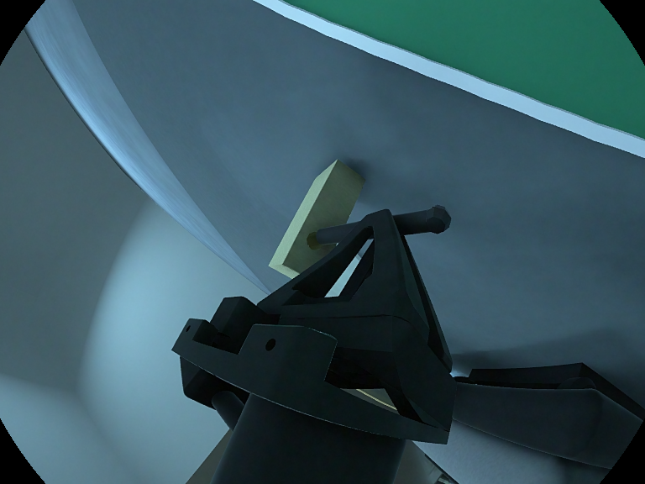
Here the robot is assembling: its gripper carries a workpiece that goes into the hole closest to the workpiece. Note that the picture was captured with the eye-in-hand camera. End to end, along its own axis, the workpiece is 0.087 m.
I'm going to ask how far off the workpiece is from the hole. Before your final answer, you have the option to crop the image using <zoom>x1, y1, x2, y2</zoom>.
<zoom>290, 190, 390, 290</zoom>
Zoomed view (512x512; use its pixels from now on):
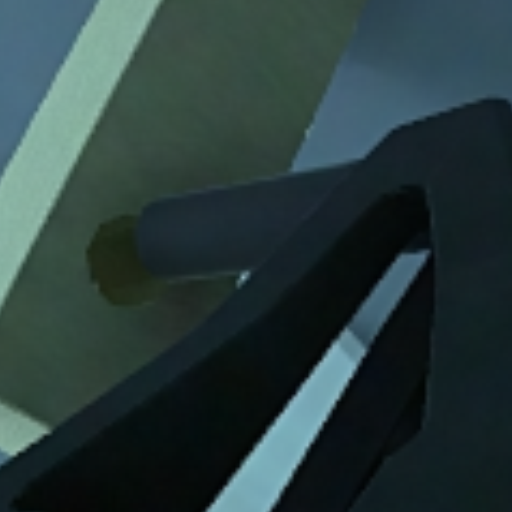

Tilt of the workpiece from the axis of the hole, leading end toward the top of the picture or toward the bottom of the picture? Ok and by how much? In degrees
up, 6°

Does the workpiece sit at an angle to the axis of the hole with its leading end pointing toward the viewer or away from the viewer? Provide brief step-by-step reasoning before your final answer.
If it were straight, the workpiece would be seen about 25° from end-on
It's seen about 43° from end-on
Its rear end leans 43 - 25 = 18° away from the viewer, so its leading end points toward the viewer
Final answer: toward

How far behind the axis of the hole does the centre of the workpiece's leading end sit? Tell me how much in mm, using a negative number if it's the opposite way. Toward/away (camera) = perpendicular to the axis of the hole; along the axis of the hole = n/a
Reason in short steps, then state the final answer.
Leading end at (166, 239), hole at (131, 261)
Gap along the axis ≈ 8.0 mm
Pushed straight in, it lands at (142, 247)
Its miss has a component of 14.8 px away from the viewer
Scale that way ≈ 6.79 px/mm
Offset = 14.8 / 6.79 = 2.2 mm
Final answer: 2.2
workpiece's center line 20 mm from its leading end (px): (280, 221)
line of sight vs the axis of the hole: 23°
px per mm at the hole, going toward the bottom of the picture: 7.4
